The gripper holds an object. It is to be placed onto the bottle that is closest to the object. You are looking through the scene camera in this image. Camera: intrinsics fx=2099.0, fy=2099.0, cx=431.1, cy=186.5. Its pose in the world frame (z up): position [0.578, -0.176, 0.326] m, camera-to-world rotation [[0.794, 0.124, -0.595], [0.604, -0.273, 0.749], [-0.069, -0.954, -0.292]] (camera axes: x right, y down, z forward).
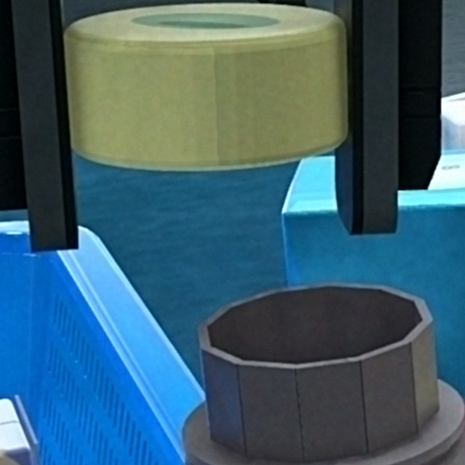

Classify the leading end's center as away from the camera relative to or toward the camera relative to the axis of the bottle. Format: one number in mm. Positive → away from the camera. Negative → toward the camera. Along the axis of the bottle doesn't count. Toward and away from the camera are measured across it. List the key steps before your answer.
Leading end at (210, 143), bottle at (313, 323)
Gap along the axis ≈ 25.9 mm
Pushed straight on, it lands at (227, 311)
Its miss has a component of 20.9 px away from the camera
Scale that way ≈ 2.34 px/mm
Offset = 20.9 / 2.34 = 8.9 mm
Answer: 8.9

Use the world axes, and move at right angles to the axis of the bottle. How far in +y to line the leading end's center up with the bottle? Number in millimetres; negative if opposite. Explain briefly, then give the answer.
Move right ≈ 12.4 mm, along [0.73, 0.69, 0.00]
Move away from the camera ≈ -8.9 mm, along [-0.69, 0.73, 0.00]
y: 12.4 × 0.69 + -8.9 × 0.73 = 2.1 mm
Answer: 2.1

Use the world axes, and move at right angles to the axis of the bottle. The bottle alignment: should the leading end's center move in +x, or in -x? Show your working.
Move right ≈ 12.4 mm, along [0.73, 0.69, 0.00]
Move away from the camera ≈ -8.9 mm, along [-0.69, 0.73, 0.00]
x: 12.4 × 0.73 + -8.9 × -0.69 = 15.2 mm
Answer: +x

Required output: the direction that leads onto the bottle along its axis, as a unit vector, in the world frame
[0.00, 0.00, -1.00]

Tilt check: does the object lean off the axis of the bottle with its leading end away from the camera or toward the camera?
toward

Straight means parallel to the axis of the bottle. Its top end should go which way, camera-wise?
Toward the camera.

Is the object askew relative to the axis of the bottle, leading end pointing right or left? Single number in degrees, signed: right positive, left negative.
-4
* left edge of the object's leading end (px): (70, 148)
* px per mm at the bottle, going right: 6.9
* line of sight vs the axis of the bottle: 70°
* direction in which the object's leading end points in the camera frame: [0.02, 0.98, 0.22]
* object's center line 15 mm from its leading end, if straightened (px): (199, 43)
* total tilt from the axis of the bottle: 5°
